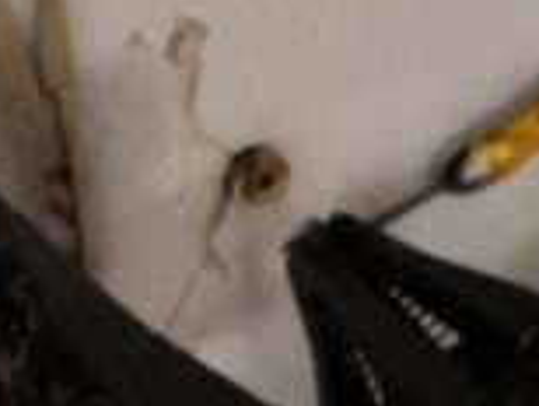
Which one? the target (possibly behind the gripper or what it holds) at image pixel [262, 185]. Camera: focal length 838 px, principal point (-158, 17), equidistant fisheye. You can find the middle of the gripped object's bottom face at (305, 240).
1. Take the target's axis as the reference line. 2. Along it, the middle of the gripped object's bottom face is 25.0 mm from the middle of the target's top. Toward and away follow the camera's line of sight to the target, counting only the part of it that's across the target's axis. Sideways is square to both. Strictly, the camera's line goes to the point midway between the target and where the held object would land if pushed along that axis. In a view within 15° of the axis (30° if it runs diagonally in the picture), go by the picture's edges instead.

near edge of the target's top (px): (246, 166)
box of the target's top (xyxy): [232, 155, 291, 215]
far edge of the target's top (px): (277, 203)
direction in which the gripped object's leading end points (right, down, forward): [-0.25, -0.18, 0.95]
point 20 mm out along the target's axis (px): (289, 216)
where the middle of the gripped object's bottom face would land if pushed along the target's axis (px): (271, 201)
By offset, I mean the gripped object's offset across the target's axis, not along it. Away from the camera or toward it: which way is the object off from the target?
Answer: away
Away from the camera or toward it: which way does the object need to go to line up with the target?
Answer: toward
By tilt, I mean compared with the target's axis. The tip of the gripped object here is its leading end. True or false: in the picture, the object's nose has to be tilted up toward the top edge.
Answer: True
